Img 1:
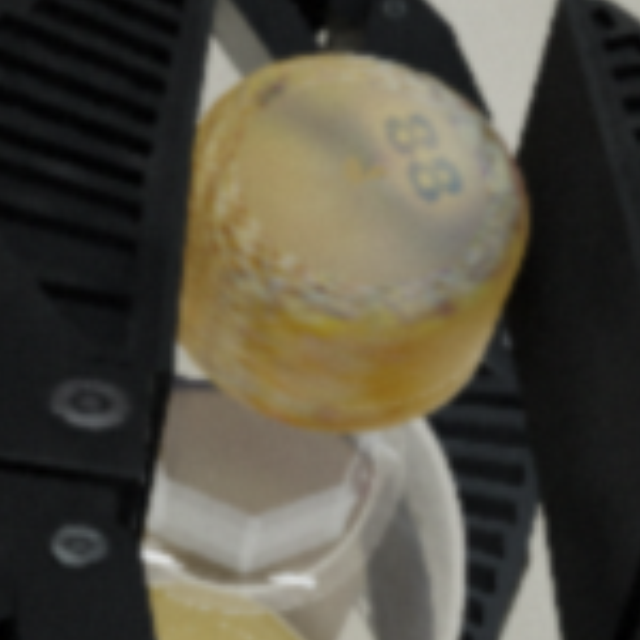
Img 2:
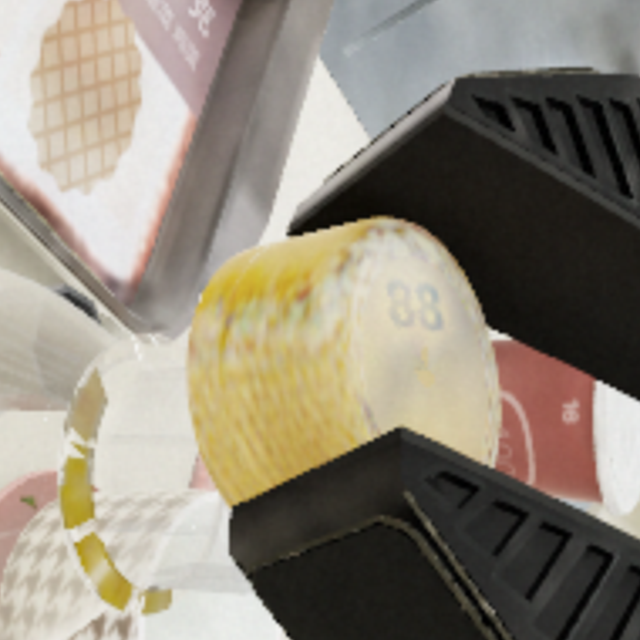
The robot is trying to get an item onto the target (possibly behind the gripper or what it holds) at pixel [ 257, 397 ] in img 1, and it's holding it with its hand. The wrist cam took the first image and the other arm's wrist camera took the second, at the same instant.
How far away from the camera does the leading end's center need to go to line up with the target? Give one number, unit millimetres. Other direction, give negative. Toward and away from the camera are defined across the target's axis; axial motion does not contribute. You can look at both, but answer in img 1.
-9.5

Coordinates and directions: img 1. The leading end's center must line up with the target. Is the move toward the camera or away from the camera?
Toward

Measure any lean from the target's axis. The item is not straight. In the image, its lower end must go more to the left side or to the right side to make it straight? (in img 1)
right

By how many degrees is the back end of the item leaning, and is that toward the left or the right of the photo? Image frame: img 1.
3°, toward the right.

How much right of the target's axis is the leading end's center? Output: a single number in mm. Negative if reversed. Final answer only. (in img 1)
3.9

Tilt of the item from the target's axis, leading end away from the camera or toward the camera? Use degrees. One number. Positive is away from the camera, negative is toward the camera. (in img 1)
-12
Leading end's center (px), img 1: [326, 290]
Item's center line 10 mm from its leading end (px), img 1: [347, 225]
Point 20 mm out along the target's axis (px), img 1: [275, 310]
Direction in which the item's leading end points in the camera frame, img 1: [-0.19, 0.63, 0.75]
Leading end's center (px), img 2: [287, 398]
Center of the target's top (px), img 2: [268, 478]
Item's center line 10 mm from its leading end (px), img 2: [369, 382]
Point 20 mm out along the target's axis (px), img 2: [443, 484]
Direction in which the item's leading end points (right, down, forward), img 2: [-0.75, 0.12, 0.65]
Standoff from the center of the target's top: 5.5 mm
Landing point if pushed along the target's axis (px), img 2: [239, 398]
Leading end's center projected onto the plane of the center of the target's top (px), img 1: [320, 314]
